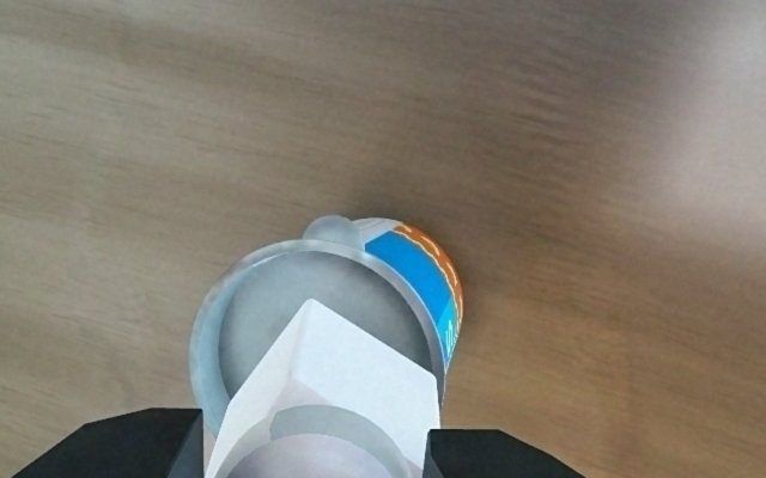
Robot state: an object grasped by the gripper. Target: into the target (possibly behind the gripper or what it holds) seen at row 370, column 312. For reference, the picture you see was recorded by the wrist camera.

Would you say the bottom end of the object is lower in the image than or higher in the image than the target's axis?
lower

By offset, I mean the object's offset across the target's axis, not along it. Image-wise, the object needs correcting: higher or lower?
Higher

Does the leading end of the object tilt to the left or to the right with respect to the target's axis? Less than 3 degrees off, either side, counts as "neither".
left

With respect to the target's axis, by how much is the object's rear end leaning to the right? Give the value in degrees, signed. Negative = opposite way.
+11.7

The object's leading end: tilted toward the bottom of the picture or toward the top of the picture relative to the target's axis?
down

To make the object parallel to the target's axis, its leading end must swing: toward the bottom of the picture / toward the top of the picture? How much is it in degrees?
up, 5.2 degrees

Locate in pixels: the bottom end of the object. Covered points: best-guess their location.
(335,393)

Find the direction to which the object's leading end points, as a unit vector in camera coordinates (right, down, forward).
[-0.02, -0.02, 1.00]

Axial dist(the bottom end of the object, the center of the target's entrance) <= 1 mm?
no

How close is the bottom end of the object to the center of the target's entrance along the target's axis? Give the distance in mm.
13 mm

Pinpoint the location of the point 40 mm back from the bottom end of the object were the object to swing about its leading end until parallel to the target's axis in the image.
(274,472)

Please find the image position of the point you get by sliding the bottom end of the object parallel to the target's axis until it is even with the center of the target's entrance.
(348,376)

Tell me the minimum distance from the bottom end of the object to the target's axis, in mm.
9 mm
